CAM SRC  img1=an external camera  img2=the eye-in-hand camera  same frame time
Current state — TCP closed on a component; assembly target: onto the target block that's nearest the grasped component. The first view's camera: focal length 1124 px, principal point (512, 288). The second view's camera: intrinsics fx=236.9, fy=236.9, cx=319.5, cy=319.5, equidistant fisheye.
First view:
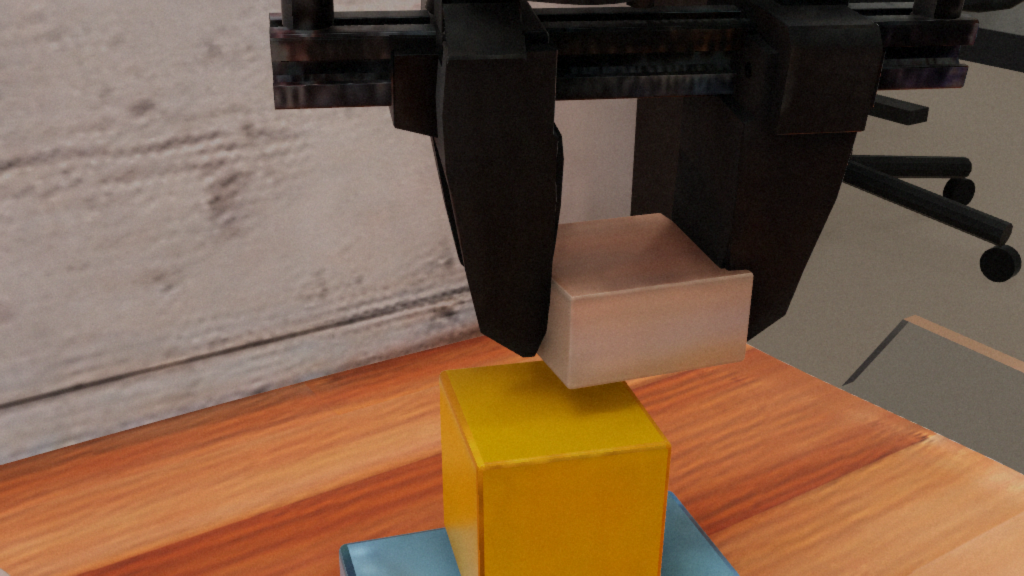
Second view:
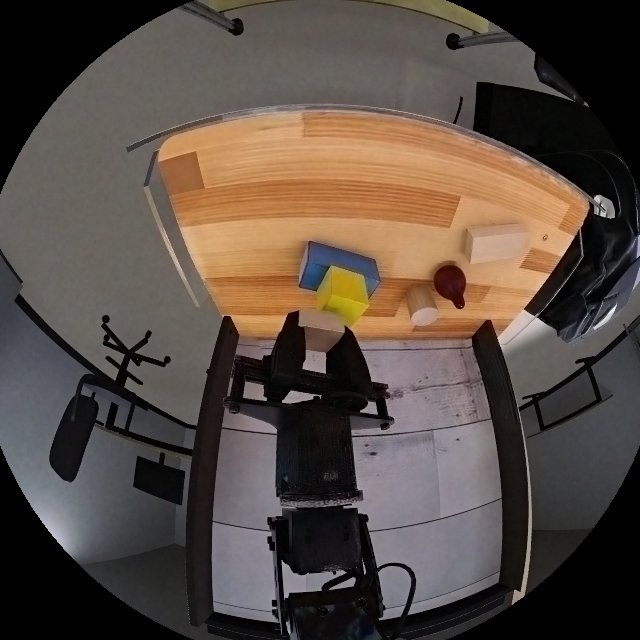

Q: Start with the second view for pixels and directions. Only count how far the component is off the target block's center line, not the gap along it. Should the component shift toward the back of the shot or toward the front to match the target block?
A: Toward the front
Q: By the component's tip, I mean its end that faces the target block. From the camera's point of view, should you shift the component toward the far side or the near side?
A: The near side
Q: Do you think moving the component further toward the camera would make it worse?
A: No
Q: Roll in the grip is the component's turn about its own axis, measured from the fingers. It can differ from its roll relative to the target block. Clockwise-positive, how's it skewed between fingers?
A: -9°
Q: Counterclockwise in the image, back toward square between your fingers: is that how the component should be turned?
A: No
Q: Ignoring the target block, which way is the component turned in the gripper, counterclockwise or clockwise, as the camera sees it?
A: It's turned counterclockwise in the gripper.
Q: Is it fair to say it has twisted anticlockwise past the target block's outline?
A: Yes
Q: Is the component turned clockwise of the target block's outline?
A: No.
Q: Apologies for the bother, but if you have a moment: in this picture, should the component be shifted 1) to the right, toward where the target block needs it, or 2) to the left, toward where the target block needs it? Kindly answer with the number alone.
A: 1
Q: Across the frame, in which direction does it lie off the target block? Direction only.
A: left
